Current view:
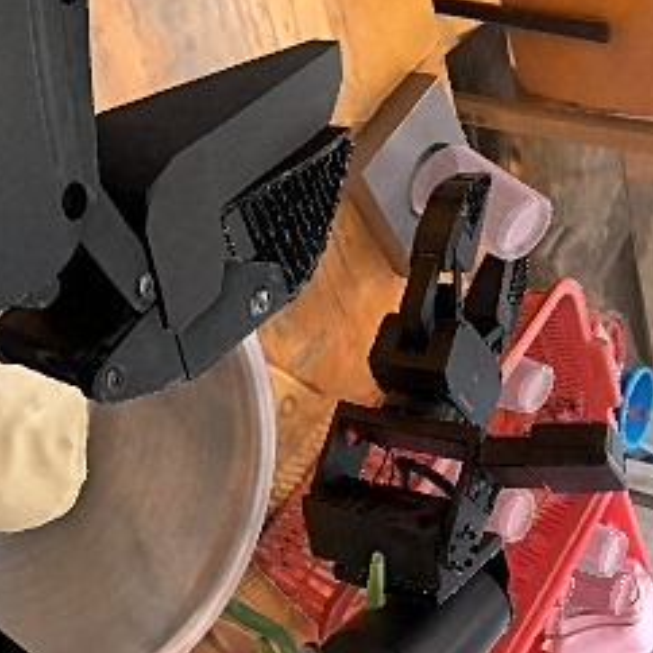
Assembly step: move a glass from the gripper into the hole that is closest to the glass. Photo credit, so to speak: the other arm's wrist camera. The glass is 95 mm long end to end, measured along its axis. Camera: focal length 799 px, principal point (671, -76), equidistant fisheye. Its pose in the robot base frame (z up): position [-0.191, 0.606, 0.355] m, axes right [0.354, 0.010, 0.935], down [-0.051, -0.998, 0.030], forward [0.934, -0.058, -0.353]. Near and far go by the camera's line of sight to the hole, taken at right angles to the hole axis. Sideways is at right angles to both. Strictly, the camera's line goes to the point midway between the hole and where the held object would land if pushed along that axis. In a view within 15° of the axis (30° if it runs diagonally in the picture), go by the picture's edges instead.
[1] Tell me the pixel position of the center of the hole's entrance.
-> (433, 182)

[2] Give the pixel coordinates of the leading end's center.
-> (443, 180)

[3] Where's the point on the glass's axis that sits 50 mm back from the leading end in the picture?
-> (486, 206)

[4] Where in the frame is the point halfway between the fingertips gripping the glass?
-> (499, 196)

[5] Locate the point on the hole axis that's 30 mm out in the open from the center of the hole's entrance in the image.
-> (464, 189)

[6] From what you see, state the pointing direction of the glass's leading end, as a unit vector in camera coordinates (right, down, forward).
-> [-0.80, -0.19, 0.56]

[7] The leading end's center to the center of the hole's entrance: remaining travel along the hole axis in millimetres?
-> Unclear from this far: about 0 to 29 mm. A closer look would settle it.

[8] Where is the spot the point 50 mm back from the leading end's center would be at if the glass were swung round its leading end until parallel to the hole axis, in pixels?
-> (497, 192)

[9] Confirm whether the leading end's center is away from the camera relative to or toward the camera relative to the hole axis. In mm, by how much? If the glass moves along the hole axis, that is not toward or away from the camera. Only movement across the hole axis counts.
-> Can't tell exactly from this view: somewhere between 8.0 mm toward and 7.0 mm away. A closer look or another angle would help.

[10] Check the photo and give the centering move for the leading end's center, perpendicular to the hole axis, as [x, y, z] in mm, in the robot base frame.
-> [3.2, -5.5, 0.0]

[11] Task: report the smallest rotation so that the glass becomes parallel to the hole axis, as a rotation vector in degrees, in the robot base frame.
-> [-8, 15, 0]

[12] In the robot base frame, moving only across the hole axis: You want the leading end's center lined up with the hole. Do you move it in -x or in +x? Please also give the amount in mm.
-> Hard to tell from this view: somewhere between 1.0 mm -x and 12.0 mm +x. I'd look again from closer, or from another side.

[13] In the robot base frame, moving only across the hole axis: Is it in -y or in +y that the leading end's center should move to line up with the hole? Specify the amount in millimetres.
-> Hard to tell from this view: somewhere between 9.0 mm -y and 1.0 mm +y. A closer look or another angle would help.

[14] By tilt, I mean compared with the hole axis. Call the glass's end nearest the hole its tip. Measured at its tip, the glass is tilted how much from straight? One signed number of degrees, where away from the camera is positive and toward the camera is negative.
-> +10°

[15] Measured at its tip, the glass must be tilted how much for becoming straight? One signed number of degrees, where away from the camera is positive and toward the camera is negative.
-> -10°

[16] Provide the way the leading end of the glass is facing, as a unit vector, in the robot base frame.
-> [0.25, 0.14, -0.96]
